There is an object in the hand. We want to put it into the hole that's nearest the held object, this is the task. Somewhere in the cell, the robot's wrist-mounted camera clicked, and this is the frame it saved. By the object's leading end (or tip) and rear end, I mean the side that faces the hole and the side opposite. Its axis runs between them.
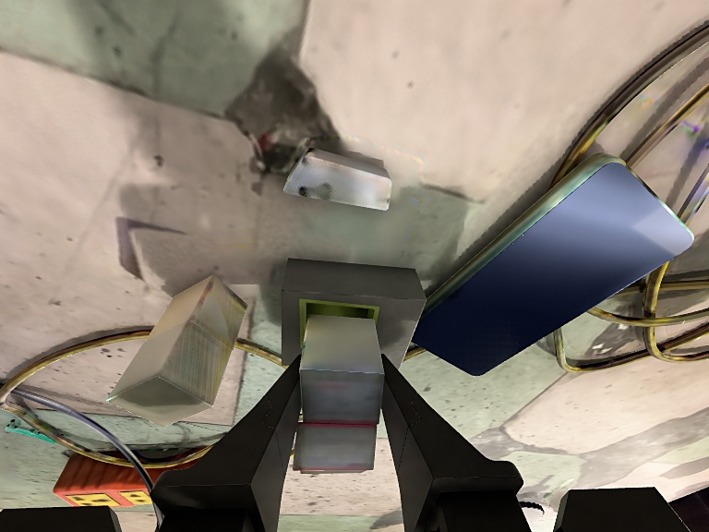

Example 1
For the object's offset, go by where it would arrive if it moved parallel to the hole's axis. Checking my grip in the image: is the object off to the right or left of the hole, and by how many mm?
Right, 2 mm
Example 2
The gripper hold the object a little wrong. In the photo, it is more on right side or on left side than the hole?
Right side
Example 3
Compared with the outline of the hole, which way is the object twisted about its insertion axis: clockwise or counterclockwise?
It's twisted counterclockwise.
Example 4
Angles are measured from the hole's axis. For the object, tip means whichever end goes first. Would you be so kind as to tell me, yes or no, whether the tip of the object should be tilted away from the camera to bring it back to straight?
No
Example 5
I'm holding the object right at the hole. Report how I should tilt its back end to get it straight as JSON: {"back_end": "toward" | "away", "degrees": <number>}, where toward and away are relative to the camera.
{"back_end": "away", "degrees": 12}
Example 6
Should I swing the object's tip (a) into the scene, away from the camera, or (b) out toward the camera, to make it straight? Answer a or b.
b
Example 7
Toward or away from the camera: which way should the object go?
Away from the camera
